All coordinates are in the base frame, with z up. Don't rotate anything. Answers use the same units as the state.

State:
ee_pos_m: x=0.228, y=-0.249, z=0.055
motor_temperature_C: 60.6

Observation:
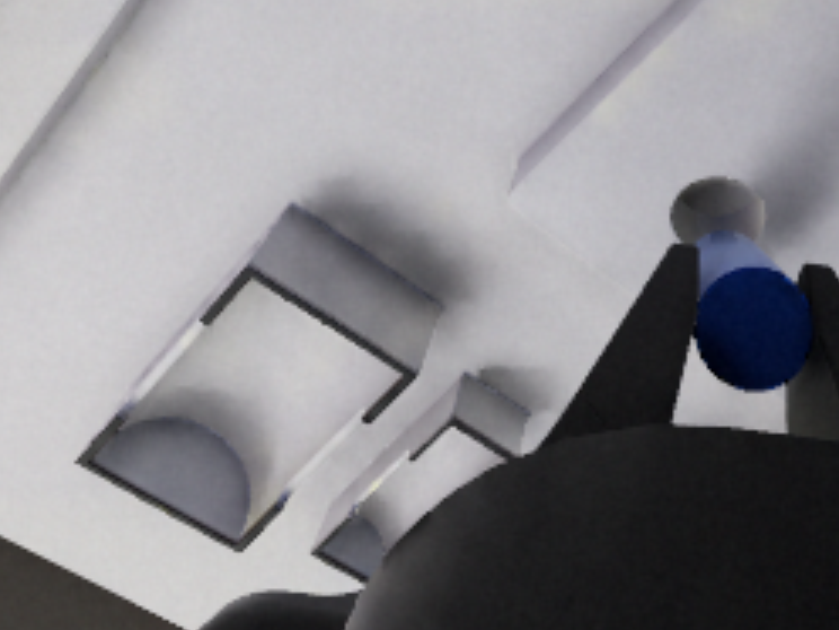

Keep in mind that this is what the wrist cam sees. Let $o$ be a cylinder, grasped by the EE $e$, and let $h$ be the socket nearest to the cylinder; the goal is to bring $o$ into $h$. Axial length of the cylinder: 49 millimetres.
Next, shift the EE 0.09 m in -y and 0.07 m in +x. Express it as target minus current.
x=0.070, y=-0.090, z=0.000
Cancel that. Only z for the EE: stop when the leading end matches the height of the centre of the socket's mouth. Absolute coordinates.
x=0.228, y=-0.249, z=0.046
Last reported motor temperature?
60.6 C
